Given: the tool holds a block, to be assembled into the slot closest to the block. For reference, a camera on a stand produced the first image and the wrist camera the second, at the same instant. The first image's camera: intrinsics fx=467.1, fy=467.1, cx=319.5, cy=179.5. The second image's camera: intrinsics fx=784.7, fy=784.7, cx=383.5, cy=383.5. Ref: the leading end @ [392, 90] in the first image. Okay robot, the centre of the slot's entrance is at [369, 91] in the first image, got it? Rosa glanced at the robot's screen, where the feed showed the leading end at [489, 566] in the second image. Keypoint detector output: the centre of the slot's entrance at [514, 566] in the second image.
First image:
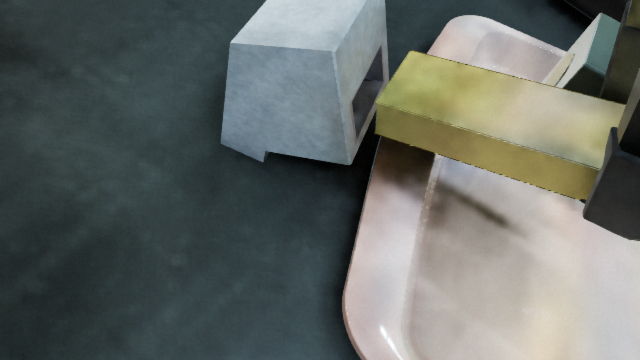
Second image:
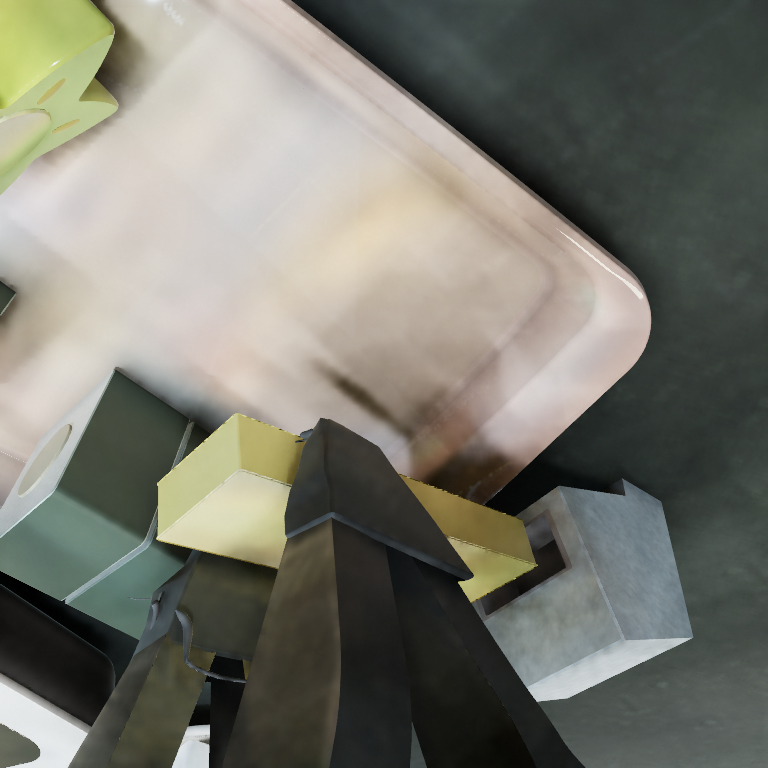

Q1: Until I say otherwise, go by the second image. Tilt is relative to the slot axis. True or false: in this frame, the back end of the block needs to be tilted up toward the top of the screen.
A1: False

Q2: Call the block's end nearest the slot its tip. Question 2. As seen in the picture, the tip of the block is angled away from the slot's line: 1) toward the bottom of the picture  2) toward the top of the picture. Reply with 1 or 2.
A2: 1

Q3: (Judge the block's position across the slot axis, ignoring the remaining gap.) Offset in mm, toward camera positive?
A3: -2.2 mm

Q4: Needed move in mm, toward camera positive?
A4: 2.2 mm

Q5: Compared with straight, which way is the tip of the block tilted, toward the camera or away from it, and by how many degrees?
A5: Away from the camera, 3°

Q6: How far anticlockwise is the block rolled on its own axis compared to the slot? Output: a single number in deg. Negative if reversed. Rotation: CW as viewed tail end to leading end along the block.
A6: 0

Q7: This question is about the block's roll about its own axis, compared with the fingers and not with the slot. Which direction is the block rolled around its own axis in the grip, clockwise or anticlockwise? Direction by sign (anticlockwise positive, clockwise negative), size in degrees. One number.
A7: 1

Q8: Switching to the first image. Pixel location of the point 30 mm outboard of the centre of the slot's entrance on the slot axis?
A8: [483, 103]

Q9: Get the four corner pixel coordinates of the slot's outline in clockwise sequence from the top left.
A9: [381, 44], [383, 81], [356, 139], [351, 102]

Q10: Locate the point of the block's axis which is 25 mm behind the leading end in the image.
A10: [483, 117]

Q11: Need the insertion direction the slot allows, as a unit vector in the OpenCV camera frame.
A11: [-0.92, -0.17, 0.35]

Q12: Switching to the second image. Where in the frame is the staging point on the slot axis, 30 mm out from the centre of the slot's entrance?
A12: [416, 561]

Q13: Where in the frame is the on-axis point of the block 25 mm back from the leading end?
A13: [412, 543]

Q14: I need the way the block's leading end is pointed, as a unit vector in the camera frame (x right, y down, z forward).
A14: [0.72, 0.33, 0.61]

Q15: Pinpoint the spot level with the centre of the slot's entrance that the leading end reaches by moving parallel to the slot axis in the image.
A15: [507, 567]

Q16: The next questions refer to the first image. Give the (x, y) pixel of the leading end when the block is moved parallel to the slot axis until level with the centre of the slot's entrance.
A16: [371, 88]
